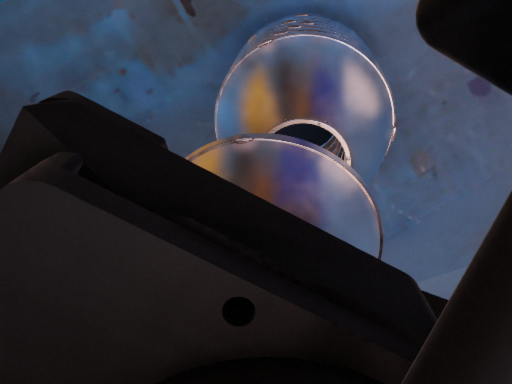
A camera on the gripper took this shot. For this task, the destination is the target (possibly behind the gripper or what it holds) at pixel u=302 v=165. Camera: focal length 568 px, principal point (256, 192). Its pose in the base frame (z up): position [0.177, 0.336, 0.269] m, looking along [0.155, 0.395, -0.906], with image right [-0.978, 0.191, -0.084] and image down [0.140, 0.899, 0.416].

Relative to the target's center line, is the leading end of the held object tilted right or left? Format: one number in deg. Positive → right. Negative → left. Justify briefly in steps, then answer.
Leading end at (266, 237)
10 mm back along its center line: (262, 256)
If it were straight, that would be at (264, 253)
The difference has a component of 1.2 px left
At about 3.39 px/mm, that's 1.2 / 3.39 = 0.4 mm
Its back end leans asin(0.4 / 10) = 2° that way, so its leading end points right
Answer: 2
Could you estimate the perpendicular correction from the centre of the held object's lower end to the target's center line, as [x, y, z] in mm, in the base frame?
[-13.5, -14.8, 0.0]
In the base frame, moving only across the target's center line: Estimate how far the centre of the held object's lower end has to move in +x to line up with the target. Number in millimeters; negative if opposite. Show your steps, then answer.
Move right ≈ 9.4 mm, along [-0.97, 0.25, 0.00]
Move away from the camera ≈ -17.7 mm, along [0.25, 0.97, 0.00]
x: 9.4 × -0.97 + -17.7 × 0.25 = -13.5 mm
Answer: -13.5
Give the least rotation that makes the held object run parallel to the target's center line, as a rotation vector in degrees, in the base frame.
[5, -3, 0]
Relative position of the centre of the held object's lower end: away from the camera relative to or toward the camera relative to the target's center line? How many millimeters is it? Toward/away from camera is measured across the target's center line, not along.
17.7 mm away
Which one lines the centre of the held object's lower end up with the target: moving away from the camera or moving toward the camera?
toward
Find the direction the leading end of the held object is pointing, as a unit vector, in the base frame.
[-0.06, -0.09, -0.99]
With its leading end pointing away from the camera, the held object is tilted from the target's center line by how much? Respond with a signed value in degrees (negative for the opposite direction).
-6
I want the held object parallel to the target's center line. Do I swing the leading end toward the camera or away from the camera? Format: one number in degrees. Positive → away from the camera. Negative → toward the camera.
6
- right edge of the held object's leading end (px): (382, 250)
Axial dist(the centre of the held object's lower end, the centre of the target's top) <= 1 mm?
no
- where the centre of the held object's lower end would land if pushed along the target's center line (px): (270, 211)
